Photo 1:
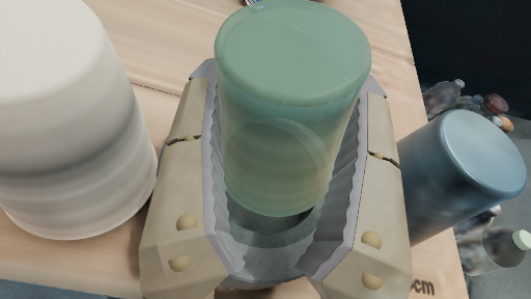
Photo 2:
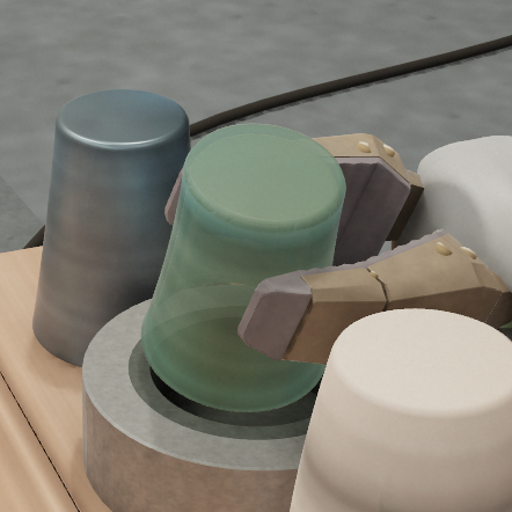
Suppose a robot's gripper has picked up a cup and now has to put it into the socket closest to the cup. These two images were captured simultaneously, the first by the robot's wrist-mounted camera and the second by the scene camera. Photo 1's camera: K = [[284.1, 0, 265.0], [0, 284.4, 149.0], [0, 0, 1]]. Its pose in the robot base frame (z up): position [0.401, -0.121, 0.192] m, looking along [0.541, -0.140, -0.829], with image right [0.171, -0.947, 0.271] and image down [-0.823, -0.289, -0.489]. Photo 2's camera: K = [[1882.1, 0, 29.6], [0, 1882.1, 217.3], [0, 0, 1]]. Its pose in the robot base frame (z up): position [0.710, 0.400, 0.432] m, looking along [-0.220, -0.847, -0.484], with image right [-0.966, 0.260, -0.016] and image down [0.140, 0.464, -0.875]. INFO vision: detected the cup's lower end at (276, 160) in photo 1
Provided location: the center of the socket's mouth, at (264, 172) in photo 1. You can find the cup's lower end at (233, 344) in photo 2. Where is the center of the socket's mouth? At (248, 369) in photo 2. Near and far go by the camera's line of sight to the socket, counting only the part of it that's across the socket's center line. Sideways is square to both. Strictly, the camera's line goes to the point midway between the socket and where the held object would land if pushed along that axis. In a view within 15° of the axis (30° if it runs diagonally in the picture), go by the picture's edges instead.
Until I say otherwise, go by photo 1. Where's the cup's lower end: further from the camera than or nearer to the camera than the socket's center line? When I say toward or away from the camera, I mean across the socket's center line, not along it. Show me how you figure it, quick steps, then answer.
Photo 1: bottom at (276, 160), socket at (264, 172)
Photo 2: bottom at (233, 344), socket at (248, 369)
Let g be the gap along the axis, d the offset away from photo 1's camera, and s the offset to the right in photo 1
s ≈ 2.3 mm
In photo 1 it looks 9.8 mm out along the axis: 0.5 g + 0.87 d - 0.01 s = 9.8
In photo 2 it looks 9.0 mm out along the axis: 0.83 g - 0.03 d + 0.55 s = 9.0
Solving: g = 9.5 mm, d = 5.8 mm
Final answer: further
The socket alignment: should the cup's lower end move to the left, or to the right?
left
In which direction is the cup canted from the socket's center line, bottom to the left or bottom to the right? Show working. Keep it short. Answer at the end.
Bottom at (276, 160)
50 mm back along its center line: (284, 105)
If it were straight, that would be at (309, 110)
The difference has a component of 23.8 px to the left
At about 2.2 px/mm, that's 23.8 / 2.2 = 10.8 mm
Its top leans asin(10.8 / 50) = 12° that way, so its bottom points to the right
Final answer: right
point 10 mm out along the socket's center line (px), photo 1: (268, 165)
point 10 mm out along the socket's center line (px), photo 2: (249, 346)
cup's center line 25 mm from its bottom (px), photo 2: (242, 296)
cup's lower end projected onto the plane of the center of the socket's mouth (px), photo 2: (232, 365)
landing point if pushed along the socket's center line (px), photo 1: (271, 167)
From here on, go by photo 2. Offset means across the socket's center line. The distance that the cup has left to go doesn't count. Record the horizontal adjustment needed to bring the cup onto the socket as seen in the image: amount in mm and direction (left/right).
6.0 mm right
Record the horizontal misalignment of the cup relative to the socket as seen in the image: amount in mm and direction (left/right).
6.0 mm left
